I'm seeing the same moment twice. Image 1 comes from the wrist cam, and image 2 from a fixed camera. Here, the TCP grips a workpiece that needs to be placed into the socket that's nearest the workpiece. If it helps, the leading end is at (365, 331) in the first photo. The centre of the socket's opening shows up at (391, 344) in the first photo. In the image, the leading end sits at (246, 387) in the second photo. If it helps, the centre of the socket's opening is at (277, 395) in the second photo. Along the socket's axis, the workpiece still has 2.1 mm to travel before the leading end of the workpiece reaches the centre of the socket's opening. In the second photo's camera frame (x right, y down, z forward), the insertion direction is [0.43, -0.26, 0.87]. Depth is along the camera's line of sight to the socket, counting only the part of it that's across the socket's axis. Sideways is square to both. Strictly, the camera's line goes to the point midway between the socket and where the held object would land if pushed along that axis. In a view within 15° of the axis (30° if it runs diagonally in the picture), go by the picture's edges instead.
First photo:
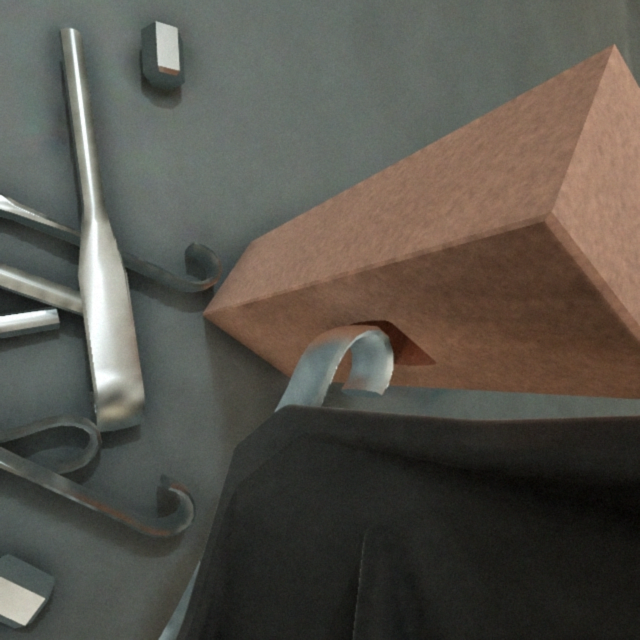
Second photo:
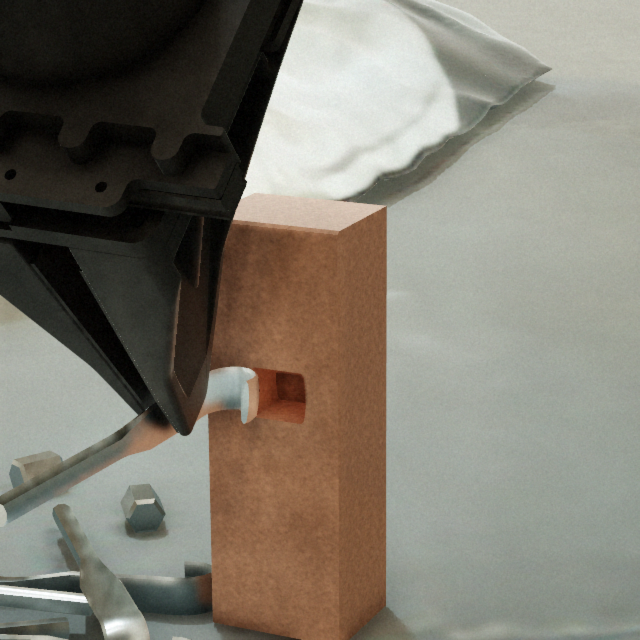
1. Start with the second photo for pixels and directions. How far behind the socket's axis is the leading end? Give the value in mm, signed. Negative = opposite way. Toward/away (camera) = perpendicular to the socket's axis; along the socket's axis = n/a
5
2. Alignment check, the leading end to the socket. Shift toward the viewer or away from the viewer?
toward
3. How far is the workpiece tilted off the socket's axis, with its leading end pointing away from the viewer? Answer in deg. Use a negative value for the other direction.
1
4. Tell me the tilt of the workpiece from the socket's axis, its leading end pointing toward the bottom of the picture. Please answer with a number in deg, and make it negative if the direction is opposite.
1
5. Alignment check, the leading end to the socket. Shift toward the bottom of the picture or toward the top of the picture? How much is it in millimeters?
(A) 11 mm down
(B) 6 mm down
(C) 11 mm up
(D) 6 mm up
B
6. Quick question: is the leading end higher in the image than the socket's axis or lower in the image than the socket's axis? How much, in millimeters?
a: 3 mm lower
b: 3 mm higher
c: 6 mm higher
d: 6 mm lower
c
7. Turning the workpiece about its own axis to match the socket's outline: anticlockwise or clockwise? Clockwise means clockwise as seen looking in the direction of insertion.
anticlockwise
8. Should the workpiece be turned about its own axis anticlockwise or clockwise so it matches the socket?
anticlockwise
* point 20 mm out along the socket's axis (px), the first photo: (344, 441)
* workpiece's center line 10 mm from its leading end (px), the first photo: (341, 380)
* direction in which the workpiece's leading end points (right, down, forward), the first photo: [0.44, -0.81, 0.39]
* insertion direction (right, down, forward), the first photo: [0.45, -0.81, 0.37]
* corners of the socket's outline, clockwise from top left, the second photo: (248, 366), (305, 374), (305, 424), (249, 416)
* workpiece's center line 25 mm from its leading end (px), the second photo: (195, 416)
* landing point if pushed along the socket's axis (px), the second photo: (250, 385)
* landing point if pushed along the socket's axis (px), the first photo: (370, 321)
